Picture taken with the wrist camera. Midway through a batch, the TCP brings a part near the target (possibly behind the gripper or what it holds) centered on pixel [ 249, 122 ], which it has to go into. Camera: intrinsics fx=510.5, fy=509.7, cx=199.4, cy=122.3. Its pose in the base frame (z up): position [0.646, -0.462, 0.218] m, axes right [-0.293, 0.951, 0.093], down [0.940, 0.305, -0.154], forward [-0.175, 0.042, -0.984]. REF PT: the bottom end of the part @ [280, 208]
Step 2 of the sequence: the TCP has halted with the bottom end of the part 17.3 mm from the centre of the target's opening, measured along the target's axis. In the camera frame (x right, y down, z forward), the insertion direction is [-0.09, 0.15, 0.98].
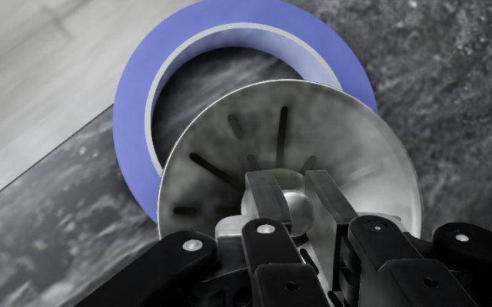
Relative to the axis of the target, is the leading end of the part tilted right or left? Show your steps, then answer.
Leading end at [280, 208]
20 mm back along its center line: [294, 210]
If it were straight, that would be at [296, 209]
The difference has a component of 2.5 px left
At about 3.18 px/mm, that's 2.5 / 3.18 = 0.8 mm
Its rear end leans asin(0.8 / 20) = 2° that way, so its leading end points right
Final answer: Right
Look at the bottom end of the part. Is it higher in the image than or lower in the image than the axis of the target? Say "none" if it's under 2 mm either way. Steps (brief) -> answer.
Leading end at [280, 208], target at [249, 122]
Gap along the axis ≈ 17.3 mm
Pushed straight in, it lands at [269, 208]
Its miss has a component of 85.8 px down in the image
Scale that way ≈ 2.6 px/mm
Offset = 85.8 / 2.6 = 33.0 mm
Final answer: Lower
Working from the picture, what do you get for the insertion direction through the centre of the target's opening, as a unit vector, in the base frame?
[0.00, 0.00, -1.00]
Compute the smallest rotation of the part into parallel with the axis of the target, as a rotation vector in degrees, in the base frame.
[-2, -2, 0]
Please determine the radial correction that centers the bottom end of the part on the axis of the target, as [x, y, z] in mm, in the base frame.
[-29.3, -16.7, 0.0]
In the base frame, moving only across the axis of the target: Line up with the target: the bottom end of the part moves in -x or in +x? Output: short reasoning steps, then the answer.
Move right ≈ -7.3 mm, along [-0.29, 0.96, 0.00]
Move down in the image ≈ -33.0 mm, along [0.96, 0.29, 0.00]
x: -7.3 × -0.29 + -33.0 × 0.96 = -29.6 mm
Final answer: -x
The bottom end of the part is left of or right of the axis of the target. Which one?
Right
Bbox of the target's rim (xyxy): [151, 28, 343, 221]
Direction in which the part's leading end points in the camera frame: [-0.05, 0.13, 0.99]
